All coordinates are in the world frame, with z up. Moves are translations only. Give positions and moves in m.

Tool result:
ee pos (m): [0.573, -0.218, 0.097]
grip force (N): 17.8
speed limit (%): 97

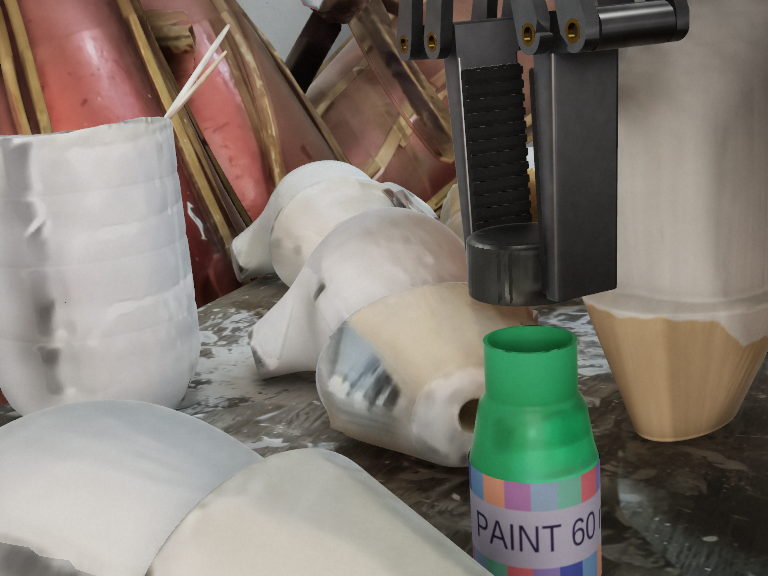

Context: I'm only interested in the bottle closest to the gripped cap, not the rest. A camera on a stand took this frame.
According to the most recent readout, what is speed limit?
97%

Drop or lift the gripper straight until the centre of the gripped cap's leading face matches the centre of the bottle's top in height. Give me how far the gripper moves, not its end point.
[0.000, 0.000, -0.014]

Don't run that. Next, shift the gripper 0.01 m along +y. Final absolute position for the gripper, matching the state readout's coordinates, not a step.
[0.573, -0.208, 0.097]
